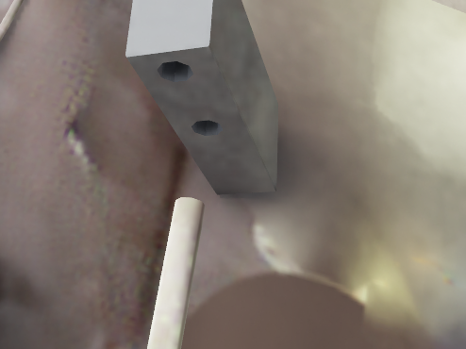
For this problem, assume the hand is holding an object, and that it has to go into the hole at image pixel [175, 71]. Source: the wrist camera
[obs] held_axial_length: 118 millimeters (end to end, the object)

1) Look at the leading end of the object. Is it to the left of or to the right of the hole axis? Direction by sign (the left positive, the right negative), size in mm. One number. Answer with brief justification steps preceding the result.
Leading end at (190, 203), hole at (175, 71)
Gap along the axis ≈ 33.6 mm
Pushed straight in, it lands at (202, 51)
Its miss has a component of 25.5 px to the right
Scale that way ≈ 4.8 px/mm
Offset = 25.5 / 4.8 = 5.3 mm
Answer: -5.3
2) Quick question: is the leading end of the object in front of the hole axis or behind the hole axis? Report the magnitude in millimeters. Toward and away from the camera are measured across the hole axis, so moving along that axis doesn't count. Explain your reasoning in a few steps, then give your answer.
Leading end at (190, 203), hole at (175, 71)
Gap along the axis ≈ 33.6 mm
Pushed straight in, it lands at (202, 51)
Its miss has a component of 23.1 px toward the viewer
Scale that way ≈ 2.8 px/mm
Offset = 23.1 / 2.8 = 8.3 mm
Answer: In front, 8.3 mm
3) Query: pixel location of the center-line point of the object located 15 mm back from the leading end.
(176, 282)
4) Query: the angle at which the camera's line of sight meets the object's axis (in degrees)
68°
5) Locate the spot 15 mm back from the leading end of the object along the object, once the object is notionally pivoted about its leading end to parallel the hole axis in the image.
(184, 282)
